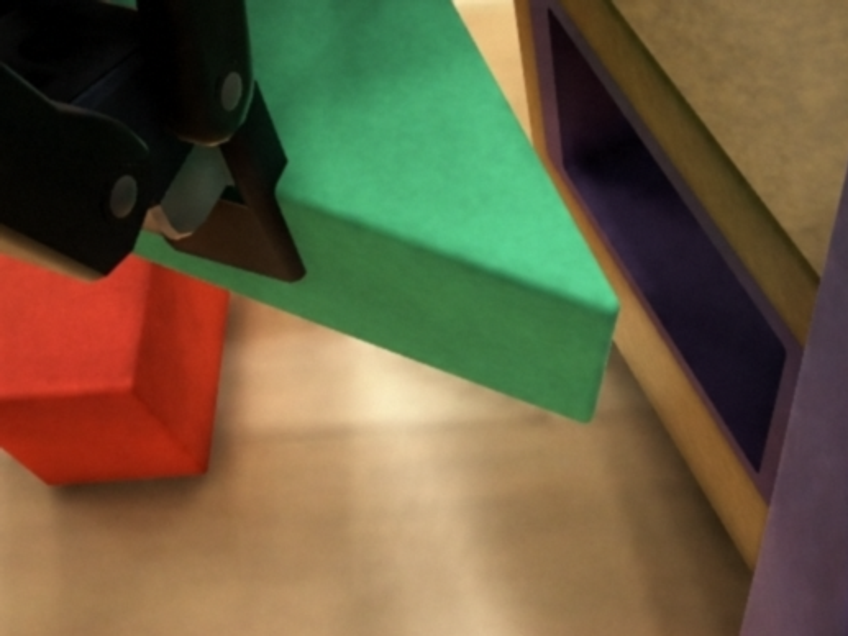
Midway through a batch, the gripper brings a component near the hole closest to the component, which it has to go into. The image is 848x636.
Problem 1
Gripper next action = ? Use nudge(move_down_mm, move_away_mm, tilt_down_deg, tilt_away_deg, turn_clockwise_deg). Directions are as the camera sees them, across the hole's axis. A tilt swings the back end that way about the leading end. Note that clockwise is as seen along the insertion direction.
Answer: nudge(20.5, 15.8, 1, 3, -9)
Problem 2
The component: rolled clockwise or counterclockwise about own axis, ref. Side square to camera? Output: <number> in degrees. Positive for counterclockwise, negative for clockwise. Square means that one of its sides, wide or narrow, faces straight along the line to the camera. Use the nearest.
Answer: 33
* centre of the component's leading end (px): (496, 159)
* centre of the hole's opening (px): (652, 239)
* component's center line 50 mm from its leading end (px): (165, 283)
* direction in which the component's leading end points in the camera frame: [0.91, -0.38, 0.18]
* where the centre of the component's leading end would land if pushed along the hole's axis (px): (632, 104)
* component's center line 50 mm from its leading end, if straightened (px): (172, 292)
